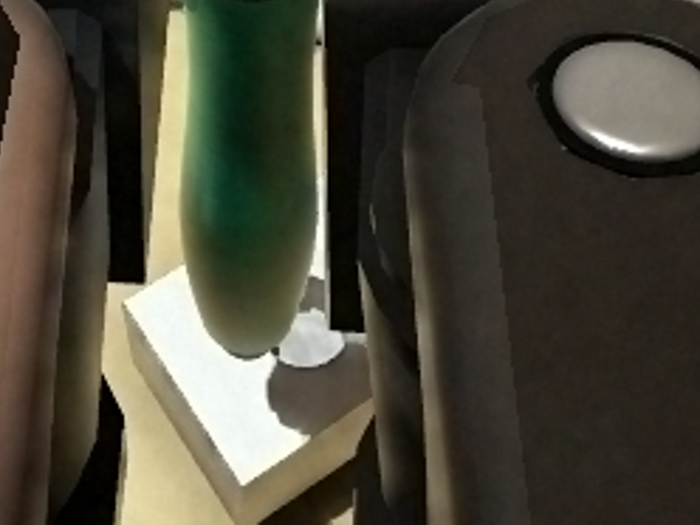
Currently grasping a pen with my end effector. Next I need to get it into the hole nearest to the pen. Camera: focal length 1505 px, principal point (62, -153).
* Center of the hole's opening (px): (302, 319)
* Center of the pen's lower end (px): (246, 334)
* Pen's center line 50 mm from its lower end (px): (248, 158)
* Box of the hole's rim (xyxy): [255, 273, 349, 366]
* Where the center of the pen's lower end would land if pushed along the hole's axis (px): (245, 381)

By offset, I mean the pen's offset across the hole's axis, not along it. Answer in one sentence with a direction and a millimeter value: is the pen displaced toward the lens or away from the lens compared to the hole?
It is displaced 9.0 mm toward the lens.

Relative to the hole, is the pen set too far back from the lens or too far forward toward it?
Too far forward toward the lens, 9.0 mm.

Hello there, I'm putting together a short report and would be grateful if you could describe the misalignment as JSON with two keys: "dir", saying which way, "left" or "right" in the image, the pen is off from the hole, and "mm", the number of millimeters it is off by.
{"dir": "left", "mm": 6.9}

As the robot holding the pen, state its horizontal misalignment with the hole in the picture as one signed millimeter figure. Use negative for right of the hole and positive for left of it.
+6.9 mm

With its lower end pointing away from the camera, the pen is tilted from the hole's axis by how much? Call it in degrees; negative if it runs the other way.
-1

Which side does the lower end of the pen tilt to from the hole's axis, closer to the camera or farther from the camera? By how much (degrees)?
Closer, 1°
